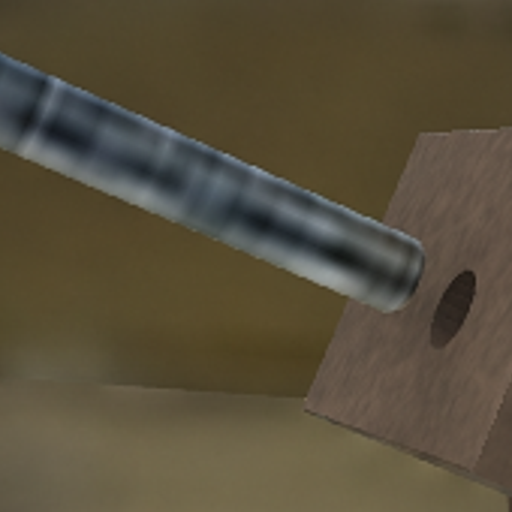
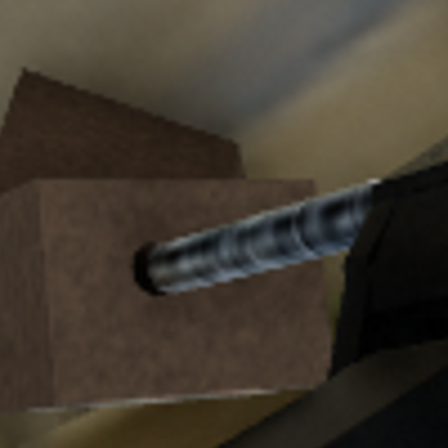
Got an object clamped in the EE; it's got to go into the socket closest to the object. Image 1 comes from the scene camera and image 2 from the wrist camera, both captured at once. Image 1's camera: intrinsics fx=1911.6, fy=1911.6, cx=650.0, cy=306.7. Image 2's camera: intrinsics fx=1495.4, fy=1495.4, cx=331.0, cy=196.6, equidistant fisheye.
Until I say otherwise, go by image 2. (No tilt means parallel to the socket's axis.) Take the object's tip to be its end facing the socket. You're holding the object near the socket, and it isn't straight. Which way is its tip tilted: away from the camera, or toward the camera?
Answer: toward

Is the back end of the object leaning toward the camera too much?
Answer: No

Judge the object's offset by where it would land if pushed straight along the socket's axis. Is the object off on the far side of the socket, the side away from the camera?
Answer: No
